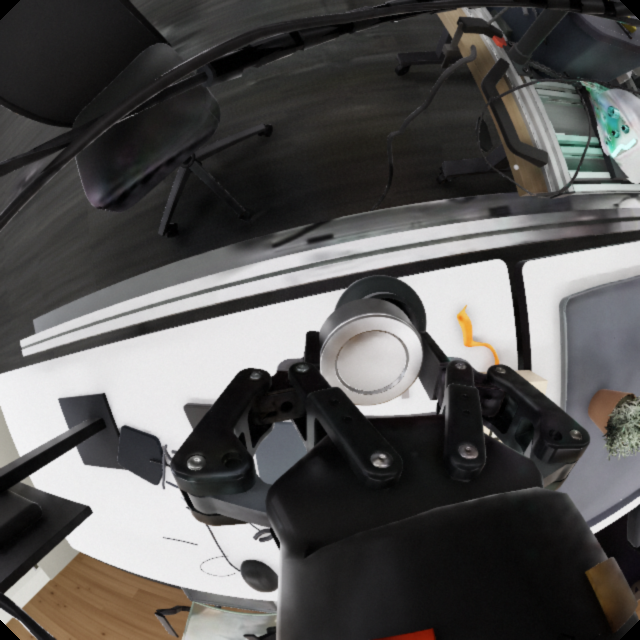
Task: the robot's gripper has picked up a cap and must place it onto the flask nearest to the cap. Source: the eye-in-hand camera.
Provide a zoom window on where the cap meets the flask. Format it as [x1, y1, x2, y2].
[280, 250, 460, 430]
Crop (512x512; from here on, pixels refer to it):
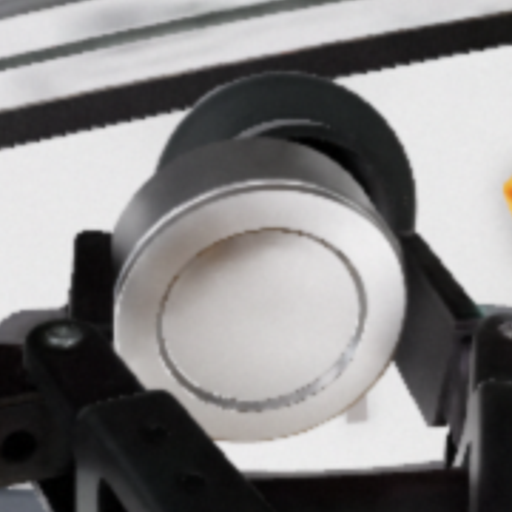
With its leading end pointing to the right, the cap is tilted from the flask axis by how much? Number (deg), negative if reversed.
-7
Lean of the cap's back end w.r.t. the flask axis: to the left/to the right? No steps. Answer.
right
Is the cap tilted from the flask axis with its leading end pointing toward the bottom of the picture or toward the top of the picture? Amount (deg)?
up, 16°
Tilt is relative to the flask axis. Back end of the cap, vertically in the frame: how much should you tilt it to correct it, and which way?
16°, up
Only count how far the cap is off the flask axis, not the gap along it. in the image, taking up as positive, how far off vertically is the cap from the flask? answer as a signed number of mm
-4.4 mm
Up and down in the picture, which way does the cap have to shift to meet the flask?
Up
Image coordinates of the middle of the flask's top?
(301, 236)
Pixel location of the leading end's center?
(245, 268)
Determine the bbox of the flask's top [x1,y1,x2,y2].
[190, 123, 410, 343]
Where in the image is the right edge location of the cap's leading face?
(379, 262)
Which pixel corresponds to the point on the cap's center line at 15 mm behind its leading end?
(257, 306)
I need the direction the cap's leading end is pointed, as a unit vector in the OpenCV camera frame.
[-0.01, -0.40, 0.92]
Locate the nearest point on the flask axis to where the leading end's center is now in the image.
(308, 247)
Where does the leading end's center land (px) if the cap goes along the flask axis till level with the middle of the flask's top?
(243, 255)
